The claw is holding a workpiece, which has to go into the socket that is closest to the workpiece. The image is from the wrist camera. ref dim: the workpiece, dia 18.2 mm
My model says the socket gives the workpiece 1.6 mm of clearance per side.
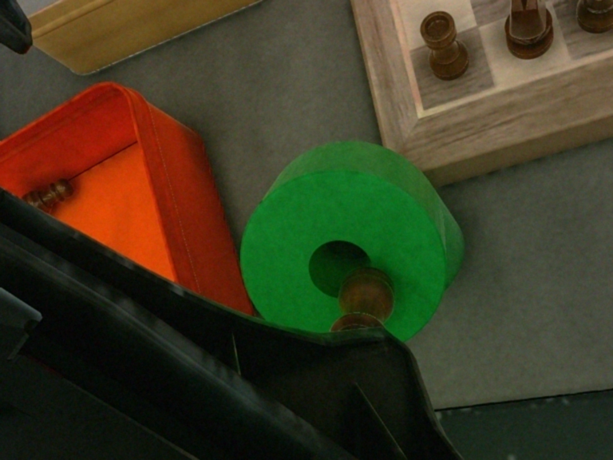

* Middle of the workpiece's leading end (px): (368, 290)
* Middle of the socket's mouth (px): (340, 270)
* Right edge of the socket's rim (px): (372, 277)
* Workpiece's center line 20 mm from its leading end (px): (362, 322)
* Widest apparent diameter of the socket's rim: 65 px
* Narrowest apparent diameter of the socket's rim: 57 px
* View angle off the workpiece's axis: 28.8°
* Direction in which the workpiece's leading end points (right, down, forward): [0.18, -0.39, 0.90]
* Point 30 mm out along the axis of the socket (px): (327, 316)
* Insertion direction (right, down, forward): [0.17, -0.39, 0.90]
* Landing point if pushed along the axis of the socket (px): (368, 287)
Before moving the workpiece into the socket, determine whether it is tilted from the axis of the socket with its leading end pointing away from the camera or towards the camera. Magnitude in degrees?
0.0°
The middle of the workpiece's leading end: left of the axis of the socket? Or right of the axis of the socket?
Right
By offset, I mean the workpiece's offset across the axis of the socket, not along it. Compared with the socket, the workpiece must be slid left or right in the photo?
Left
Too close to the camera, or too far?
Too far.
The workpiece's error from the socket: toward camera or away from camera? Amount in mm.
Away from camera, 4 mm.
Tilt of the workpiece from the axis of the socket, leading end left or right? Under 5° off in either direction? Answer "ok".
ok
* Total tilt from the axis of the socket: 0.3°
